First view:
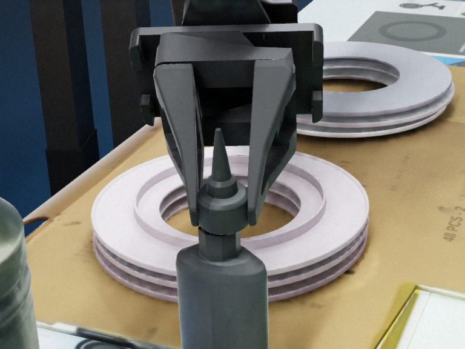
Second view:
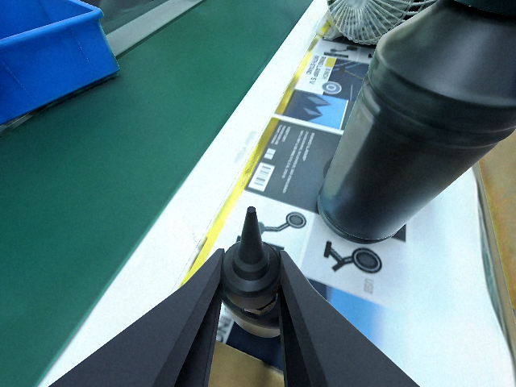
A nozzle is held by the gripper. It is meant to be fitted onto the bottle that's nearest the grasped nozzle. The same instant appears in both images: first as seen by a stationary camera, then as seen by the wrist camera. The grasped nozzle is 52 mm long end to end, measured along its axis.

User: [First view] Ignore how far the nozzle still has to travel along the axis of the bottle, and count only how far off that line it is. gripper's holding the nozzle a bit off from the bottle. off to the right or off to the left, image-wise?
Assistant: to the right
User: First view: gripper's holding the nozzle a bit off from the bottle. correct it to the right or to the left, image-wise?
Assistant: to the left
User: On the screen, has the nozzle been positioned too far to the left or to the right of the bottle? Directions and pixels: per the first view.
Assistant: It has been positioned too far to the right.
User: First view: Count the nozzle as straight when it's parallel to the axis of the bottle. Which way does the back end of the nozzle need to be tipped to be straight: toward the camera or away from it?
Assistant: The back end needs to be tipped away from the camera.
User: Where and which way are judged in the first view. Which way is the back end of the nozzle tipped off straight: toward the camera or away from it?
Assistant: The back end is tipped toward the camera.
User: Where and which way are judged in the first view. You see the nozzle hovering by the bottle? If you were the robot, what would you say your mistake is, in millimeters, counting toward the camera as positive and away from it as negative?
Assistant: +2 mm
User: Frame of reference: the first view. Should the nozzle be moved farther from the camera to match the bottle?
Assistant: Yes
